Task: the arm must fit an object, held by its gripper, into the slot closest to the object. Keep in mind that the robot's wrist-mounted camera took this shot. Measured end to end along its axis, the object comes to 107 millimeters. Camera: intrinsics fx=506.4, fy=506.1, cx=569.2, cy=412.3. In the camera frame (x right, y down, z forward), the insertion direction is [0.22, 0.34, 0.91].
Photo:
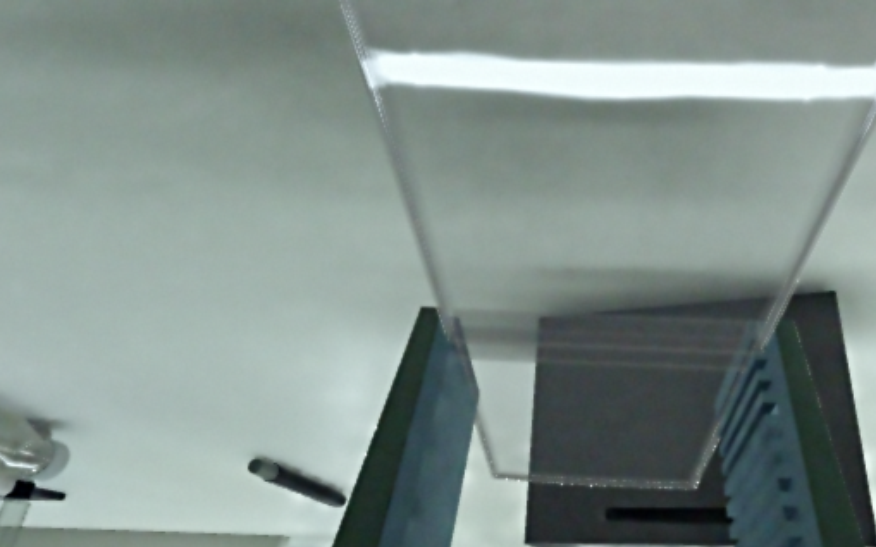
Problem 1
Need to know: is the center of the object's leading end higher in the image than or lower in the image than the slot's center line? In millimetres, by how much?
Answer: 7.9 mm higher
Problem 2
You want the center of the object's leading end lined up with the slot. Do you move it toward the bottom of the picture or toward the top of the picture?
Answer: Down
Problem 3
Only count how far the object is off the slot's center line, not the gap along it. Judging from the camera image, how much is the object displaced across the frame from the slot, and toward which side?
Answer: 28.0 mm toward the left
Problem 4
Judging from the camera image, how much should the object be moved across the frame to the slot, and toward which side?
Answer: 28.0 mm toward the right
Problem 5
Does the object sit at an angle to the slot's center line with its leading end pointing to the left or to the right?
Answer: Left
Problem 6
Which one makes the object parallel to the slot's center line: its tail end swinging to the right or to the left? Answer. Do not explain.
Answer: Left
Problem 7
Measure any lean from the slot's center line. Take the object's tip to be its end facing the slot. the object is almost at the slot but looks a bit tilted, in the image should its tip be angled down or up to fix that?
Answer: its tip should be angled up.
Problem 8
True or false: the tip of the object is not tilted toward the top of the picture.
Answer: True
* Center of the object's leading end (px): [593, 482]
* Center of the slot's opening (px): [710, 515]
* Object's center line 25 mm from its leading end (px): [596, 434]
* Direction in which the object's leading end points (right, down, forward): [0.01, 0.52, 0.86]
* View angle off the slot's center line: 9°
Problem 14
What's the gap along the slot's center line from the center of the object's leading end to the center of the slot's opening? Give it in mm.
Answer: Hard to tell when looking along the axis: probably 4 to 18 mm. A look from the side would help.
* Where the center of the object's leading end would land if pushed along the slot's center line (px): [598, 489]
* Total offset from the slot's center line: 29.1 mm
